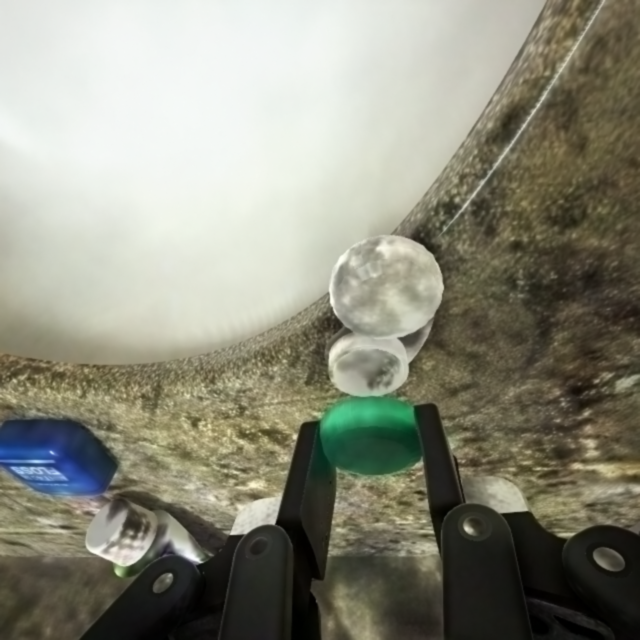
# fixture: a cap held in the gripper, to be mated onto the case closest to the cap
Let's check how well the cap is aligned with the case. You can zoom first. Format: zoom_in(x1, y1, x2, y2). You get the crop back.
zoom_in(260, 330, 470, 540)
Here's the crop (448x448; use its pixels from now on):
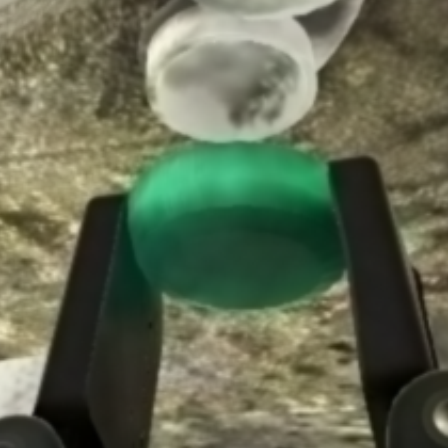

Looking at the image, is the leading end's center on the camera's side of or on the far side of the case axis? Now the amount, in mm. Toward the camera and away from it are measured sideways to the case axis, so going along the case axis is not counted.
Far side, 4 mm

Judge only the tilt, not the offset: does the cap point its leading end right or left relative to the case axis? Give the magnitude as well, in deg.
Right, 1°

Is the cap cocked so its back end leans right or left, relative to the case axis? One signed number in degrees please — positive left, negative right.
1

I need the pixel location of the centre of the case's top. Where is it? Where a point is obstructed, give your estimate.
[231, 92]

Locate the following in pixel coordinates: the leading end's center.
[237, 205]

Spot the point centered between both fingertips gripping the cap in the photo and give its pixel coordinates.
[242, 227]

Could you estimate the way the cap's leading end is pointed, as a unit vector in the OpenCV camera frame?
[0.06, -0.67, 0.74]

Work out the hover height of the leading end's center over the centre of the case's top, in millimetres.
18 mm

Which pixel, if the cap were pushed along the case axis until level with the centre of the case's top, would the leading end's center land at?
[231, 107]

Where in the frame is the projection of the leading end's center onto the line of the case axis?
[238, 191]

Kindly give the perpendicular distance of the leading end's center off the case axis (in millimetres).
4 mm
